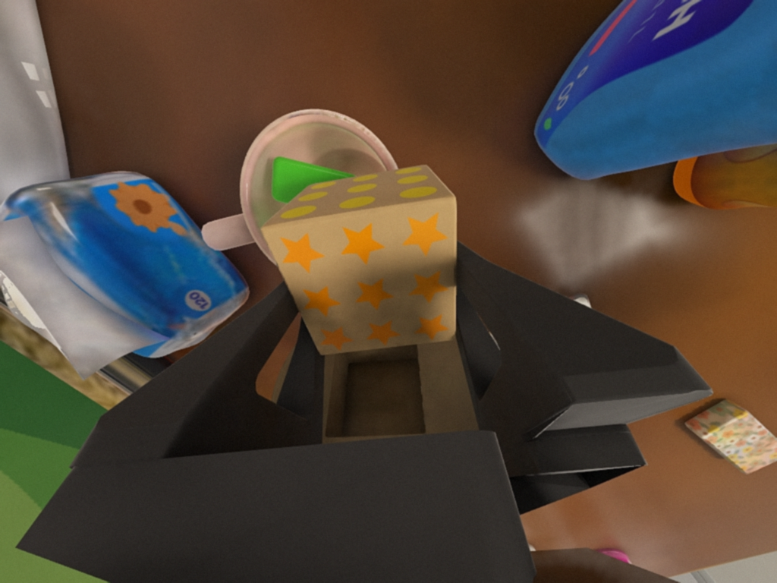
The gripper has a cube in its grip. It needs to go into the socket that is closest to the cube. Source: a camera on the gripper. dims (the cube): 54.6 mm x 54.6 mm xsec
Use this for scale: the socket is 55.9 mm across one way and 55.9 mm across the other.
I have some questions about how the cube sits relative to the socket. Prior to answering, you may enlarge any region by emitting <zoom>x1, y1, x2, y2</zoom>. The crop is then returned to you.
<zoom>210, 160, 560, 510</zoom>
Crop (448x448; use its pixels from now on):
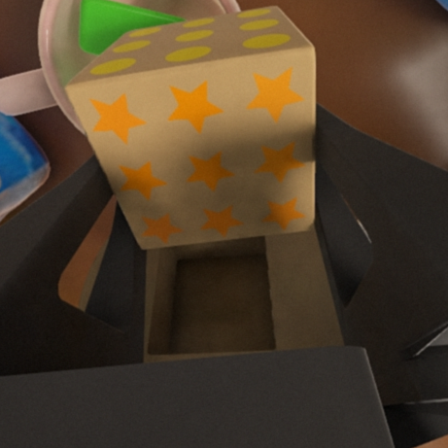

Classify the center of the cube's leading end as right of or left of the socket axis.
Right

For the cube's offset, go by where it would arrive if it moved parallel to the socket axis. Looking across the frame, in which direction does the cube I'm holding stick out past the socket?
To the right.

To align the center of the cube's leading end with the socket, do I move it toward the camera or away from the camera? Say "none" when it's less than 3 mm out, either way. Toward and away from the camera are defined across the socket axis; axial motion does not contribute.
Toward

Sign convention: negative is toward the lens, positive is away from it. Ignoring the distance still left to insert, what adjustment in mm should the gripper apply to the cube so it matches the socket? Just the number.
-13.7

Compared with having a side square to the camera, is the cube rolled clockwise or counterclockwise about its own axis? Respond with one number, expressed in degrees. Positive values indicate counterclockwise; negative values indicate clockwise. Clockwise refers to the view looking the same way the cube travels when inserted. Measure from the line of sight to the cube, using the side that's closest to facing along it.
-7

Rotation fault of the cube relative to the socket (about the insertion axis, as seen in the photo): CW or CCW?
CCW

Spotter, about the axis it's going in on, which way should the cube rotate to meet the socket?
Clockwise

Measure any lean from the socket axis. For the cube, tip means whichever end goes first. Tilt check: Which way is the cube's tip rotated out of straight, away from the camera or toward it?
The tip is rotated 16° toward the camera.

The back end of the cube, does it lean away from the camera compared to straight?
Yes

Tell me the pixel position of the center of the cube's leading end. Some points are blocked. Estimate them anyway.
(225, 186)

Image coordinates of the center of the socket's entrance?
(211, 285)

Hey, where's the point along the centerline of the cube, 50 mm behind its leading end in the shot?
(197, 52)

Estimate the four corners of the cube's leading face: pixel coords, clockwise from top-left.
(166, 156), (285, 140), (315, 232), (140, 252)

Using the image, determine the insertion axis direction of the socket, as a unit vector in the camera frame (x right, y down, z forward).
[0.12, 0.61, 0.78]

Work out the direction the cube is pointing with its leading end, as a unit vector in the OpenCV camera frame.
[0.15, 0.80, 0.57]

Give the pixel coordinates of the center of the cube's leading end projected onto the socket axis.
(185, 235)

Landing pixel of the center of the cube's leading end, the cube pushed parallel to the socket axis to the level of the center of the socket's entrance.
(239, 246)

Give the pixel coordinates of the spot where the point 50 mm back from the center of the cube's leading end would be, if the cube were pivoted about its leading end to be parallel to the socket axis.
(199, 74)
